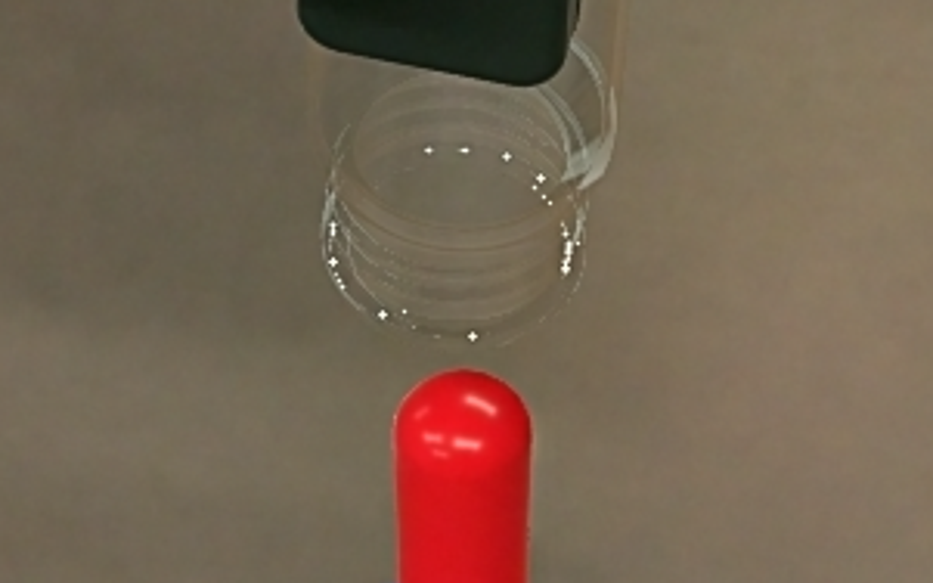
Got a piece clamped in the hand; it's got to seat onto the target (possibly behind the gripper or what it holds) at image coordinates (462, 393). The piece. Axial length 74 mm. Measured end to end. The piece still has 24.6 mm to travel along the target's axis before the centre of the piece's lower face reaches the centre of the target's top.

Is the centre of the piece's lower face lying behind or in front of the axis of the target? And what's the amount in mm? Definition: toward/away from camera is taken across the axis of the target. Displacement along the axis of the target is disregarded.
in front, 7.4 mm

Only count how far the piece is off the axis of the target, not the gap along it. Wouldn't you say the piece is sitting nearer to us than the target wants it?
Yes

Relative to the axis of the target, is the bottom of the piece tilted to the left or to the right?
left

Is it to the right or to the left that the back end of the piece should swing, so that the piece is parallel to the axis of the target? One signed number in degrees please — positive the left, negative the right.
3

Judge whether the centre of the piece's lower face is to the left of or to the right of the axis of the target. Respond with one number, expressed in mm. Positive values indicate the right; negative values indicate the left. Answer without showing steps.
-0.8

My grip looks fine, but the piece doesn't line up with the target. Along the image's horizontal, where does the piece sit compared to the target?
To the left of it.

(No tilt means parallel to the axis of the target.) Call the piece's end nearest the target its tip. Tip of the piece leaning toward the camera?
No

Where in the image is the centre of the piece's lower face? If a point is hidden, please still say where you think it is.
(453, 251)

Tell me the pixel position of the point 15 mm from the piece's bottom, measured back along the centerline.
(460, 145)

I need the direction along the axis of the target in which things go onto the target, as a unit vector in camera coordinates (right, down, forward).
[-0.04, 0.74, 0.67]

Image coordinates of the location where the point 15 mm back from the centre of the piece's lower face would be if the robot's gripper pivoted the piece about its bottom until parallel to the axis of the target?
(452, 123)

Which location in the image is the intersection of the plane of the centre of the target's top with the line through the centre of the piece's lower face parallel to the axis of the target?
(454, 450)

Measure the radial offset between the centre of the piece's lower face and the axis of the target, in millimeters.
7.4 mm
